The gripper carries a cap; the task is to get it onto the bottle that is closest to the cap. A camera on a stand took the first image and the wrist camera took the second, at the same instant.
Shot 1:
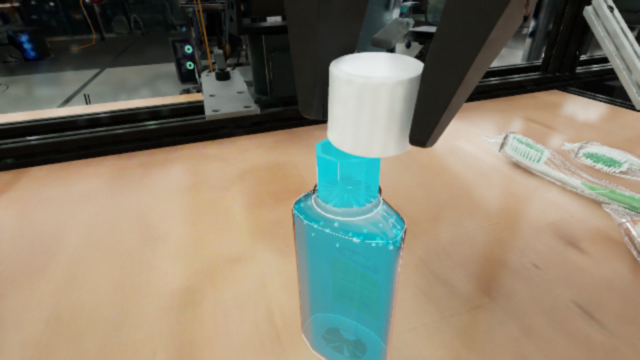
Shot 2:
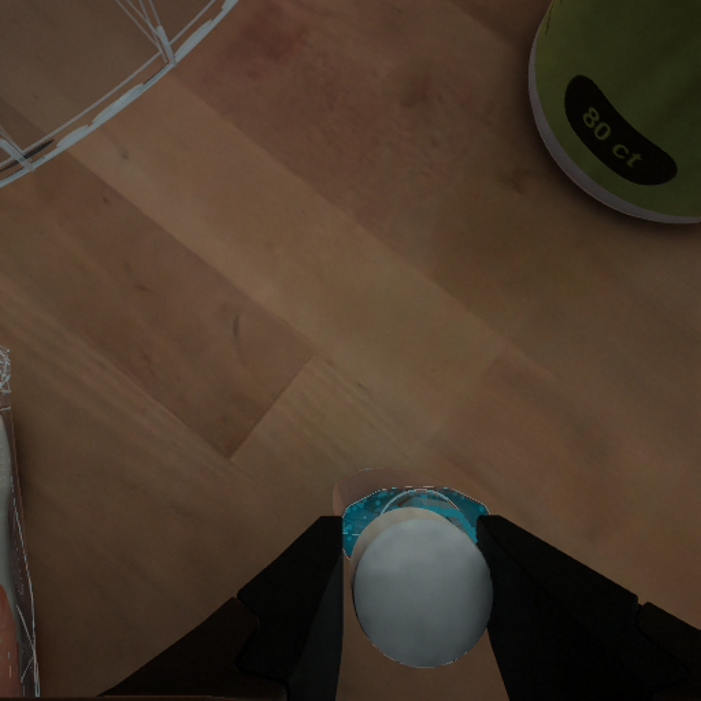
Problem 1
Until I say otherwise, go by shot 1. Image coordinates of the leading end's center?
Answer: (371, 135)
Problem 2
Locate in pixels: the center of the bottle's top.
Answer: (347, 147)
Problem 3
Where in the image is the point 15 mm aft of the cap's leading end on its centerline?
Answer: (376, 78)
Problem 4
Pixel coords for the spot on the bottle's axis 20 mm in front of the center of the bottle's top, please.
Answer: (348, 71)
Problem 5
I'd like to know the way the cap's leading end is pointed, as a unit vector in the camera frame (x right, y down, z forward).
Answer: [0.02, 0.82, 0.58]
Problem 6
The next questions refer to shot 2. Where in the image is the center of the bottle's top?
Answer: (436, 551)
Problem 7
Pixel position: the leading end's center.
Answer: (411, 571)
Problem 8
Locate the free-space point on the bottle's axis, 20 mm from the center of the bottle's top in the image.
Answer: (461, 578)
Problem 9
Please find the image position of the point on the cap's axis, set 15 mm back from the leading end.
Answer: (420, 587)
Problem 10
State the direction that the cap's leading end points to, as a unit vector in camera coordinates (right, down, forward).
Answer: [0.00, 0.21, 0.98]
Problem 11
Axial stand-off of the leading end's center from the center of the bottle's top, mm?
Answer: 3.7 mm
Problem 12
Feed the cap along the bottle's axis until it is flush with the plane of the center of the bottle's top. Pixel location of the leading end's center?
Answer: (408, 566)
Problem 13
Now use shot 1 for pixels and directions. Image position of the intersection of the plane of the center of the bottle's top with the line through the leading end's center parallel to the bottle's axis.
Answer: (370, 148)
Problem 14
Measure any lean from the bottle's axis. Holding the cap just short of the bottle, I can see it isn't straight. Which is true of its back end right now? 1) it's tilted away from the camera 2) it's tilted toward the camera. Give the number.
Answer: 2
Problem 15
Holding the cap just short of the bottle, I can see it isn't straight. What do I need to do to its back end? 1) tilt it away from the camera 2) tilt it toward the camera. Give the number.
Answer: 1
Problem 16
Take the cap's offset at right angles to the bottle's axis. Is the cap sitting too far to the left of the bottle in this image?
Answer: No
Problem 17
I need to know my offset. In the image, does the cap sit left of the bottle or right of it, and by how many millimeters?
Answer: Right of it, 6.2 mm
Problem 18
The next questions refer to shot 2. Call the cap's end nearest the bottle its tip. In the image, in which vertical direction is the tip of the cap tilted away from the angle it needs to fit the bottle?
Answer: Down
